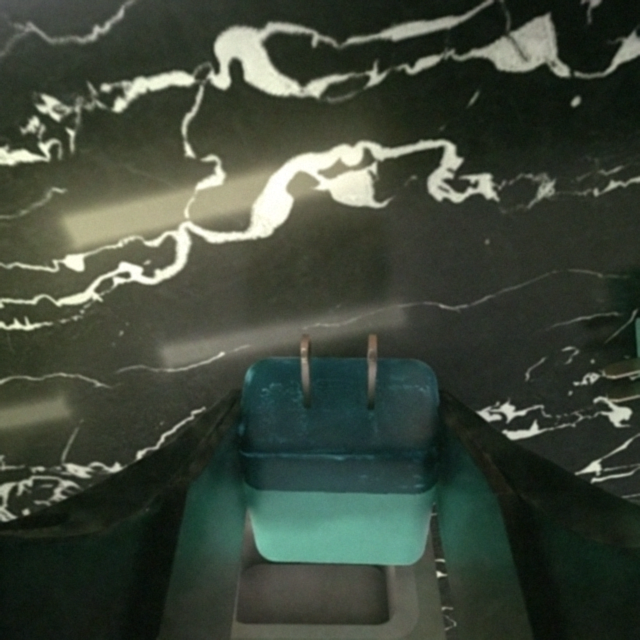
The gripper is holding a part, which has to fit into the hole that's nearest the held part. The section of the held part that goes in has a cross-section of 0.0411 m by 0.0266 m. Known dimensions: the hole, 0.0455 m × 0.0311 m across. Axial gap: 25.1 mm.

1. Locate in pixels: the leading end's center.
(340, 520)

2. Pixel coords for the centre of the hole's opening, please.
(312, 568)

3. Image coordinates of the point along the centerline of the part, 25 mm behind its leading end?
(340, 459)

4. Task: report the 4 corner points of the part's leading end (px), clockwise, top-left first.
(268, 477), (415, 480), (422, 568), (257, 563)

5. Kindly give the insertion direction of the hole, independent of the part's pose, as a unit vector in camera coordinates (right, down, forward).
[0.00, 0.78, 0.62]

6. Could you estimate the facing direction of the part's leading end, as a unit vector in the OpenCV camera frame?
[0.03, 0.75, 0.66]

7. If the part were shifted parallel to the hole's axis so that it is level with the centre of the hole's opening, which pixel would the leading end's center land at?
(338, 574)

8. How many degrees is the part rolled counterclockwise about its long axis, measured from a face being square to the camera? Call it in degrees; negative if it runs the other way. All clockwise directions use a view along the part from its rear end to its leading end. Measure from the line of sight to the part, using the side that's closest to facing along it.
-2

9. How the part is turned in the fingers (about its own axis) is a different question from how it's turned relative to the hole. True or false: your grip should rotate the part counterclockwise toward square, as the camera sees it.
True

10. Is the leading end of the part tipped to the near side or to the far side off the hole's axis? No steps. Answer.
Far side

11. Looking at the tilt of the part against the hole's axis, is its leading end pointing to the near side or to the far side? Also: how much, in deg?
3° to the far side

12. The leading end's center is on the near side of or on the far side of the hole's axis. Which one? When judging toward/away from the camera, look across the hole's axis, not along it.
Near side

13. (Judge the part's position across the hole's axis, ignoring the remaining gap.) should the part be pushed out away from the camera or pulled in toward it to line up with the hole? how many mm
pushed out away from the camera, 1 mm

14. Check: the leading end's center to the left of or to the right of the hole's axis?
Right

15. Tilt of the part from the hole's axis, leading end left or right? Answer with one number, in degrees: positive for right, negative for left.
2

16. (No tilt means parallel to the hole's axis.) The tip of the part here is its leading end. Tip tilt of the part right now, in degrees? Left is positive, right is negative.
-2°

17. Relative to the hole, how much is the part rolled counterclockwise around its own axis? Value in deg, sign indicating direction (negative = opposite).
-2

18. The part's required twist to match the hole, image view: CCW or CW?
CCW

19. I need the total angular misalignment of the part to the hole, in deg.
3

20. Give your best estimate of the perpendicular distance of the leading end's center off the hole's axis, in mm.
7
